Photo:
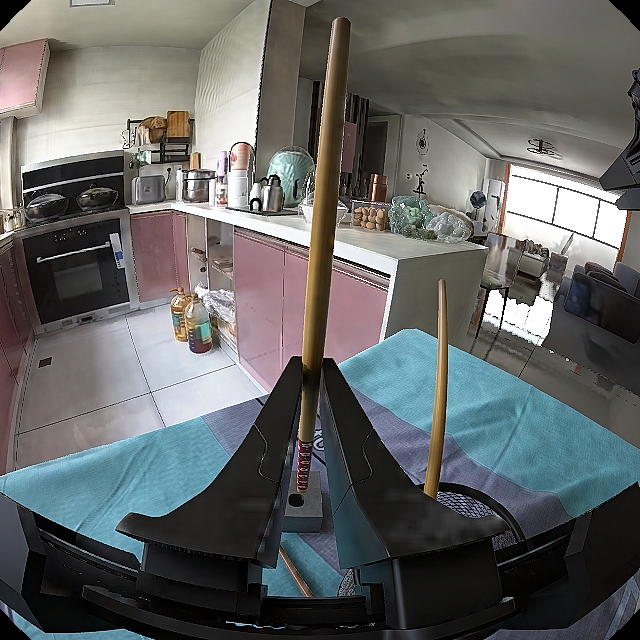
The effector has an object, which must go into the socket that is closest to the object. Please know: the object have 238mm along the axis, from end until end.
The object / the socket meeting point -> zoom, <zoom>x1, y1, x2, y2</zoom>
<zoom>240, 440, 340, 540</zoom>
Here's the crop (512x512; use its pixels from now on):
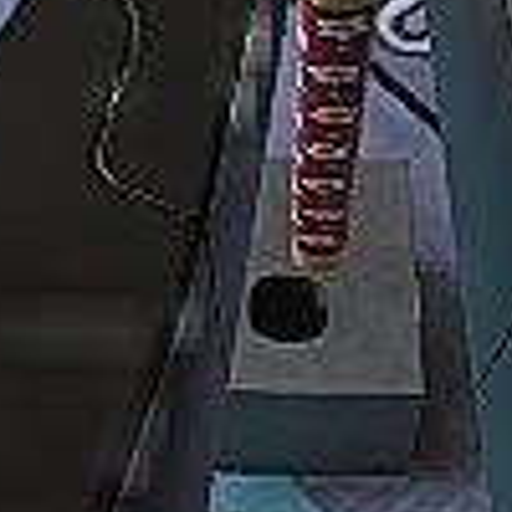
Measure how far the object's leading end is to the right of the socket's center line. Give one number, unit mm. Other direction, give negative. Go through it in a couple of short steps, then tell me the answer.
Leading end at [319, 250], socket at [288, 307]
Gap along the axis ≈ 8.9 mm
Pushed straight in, it lands at [316, 279]
Its miss has a component of 26.7 px right
Scale that way ≈ 7.0 px/mm
Offset = 26.7 / 7.0 = 3.8 mm
=> 3.8
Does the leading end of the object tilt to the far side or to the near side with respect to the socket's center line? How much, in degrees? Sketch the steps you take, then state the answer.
Leading end at [319, 250]
50 mm back along its center line: [329, 115]
If it were straight, that would be at [336, 37]
The difference has a component of 71.8 px to the near side
At about 6.69 px/mm, that's 71.8 / 6.69 = 10.7 mm
Its top leans asin(10.7 / 50) = 12° that way, so its leading end points to the far side
=> far side, 12°
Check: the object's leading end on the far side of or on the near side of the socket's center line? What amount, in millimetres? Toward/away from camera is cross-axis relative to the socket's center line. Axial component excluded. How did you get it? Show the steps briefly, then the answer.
Leading end at [319, 250], socket at [288, 307]
Gap along the axis ≈ 8.9 mm
Pushed straight in, it lands at [316, 279]
Its miss has a component of 29.8 px to the far side
Scale that way ≈ 5.76 px/mm
Offset = 29.8 / 5.76 = 5.2 mm
=> far side, 5.2 mm
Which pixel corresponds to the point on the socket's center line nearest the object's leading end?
[289, 278]
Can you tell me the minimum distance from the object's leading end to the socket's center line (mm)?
6.4 mm
